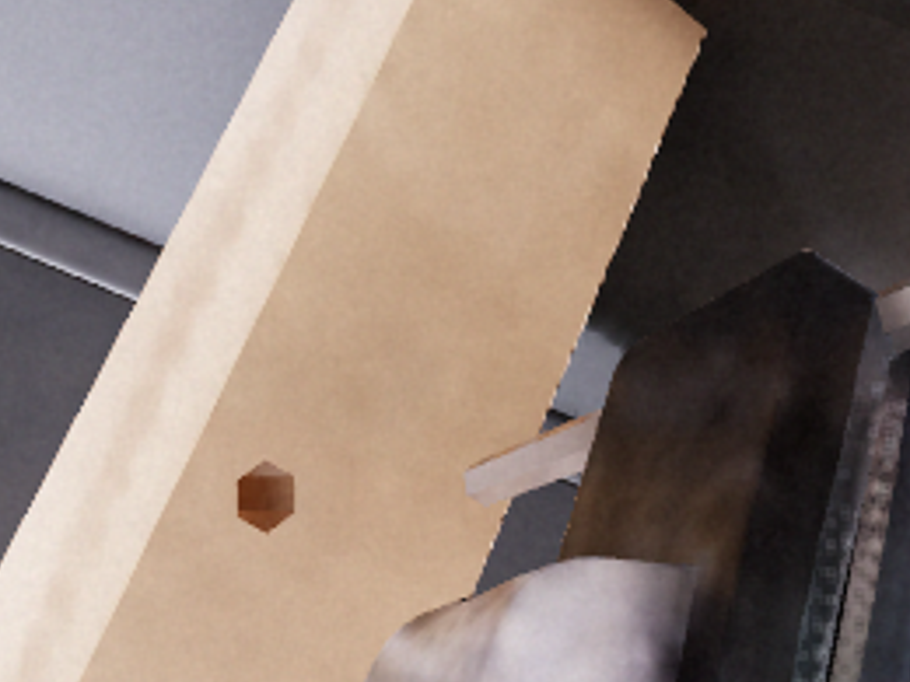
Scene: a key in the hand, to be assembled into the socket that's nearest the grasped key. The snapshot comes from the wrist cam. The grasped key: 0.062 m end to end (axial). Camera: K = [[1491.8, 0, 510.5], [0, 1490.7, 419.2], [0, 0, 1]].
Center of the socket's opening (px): (266, 496)
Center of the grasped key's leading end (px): (482, 483)
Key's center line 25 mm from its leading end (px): (639, 421)
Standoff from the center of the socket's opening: 30 mm
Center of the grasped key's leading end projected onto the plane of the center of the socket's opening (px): (340, 484)
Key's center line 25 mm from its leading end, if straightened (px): (649, 481)

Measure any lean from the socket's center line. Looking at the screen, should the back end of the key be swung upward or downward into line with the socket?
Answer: downward

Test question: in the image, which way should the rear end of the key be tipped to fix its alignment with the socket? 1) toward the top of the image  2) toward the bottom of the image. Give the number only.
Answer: 2

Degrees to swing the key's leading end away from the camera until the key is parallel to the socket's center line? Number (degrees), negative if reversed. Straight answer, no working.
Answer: -1

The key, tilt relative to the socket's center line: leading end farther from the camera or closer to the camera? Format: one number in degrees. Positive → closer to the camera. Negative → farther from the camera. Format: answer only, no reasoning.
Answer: -1

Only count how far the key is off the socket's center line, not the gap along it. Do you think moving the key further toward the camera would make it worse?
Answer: No

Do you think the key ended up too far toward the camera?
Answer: No

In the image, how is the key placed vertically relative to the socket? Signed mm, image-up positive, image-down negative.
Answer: +1 mm

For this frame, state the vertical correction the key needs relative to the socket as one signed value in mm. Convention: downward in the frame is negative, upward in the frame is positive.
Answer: -1 mm
